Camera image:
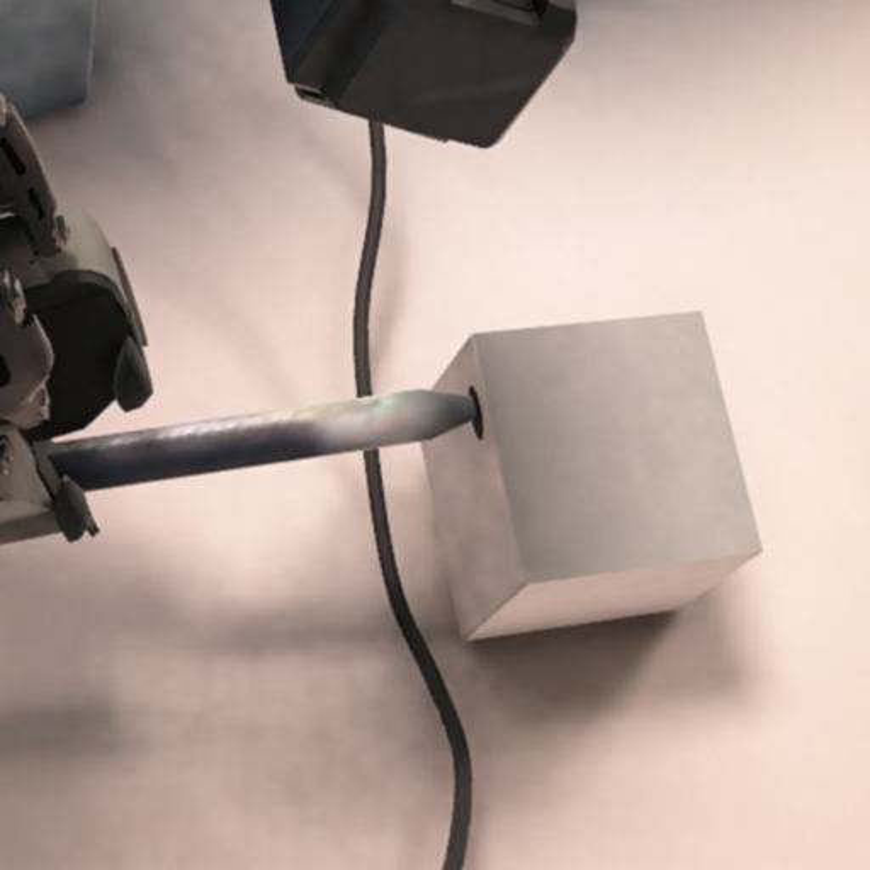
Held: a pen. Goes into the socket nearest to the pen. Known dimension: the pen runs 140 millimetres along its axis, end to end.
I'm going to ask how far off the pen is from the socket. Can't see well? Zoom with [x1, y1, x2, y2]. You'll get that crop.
[290, 310, 540, 560]
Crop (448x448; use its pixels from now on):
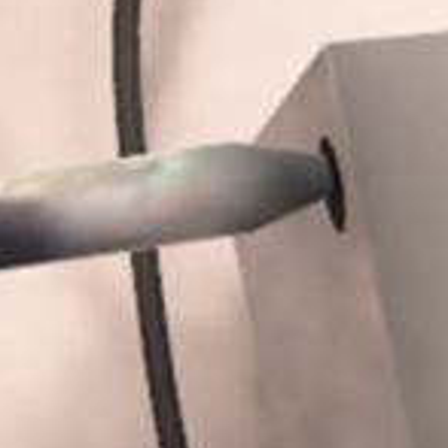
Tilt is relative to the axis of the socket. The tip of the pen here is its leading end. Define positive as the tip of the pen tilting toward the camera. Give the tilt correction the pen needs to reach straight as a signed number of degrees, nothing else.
-8
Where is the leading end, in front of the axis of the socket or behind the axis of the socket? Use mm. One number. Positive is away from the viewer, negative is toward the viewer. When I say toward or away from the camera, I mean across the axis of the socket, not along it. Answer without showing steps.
-6
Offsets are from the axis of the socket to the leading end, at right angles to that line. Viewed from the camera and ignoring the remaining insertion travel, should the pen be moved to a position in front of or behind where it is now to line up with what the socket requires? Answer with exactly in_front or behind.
behind
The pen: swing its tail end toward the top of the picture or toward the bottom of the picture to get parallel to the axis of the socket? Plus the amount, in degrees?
up, 2°
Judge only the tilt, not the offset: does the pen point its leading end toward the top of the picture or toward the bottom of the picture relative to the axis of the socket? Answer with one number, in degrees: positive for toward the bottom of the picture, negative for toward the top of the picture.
-2
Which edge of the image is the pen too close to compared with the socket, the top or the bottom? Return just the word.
top
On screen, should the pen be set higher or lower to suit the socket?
lower
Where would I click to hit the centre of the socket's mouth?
(332, 184)
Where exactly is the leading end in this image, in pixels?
(328, 174)
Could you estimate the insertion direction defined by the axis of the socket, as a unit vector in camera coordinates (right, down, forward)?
[0.95, -0.11, 0.31]
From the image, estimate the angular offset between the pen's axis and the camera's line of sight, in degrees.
79°
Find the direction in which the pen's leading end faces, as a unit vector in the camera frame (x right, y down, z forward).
[0.97, -0.15, 0.18]
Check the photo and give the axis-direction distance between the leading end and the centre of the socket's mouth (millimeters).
2 mm
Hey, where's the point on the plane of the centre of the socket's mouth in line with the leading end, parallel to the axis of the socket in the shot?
(349, 172)
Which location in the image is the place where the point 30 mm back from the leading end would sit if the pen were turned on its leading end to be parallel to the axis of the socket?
(75, 202)
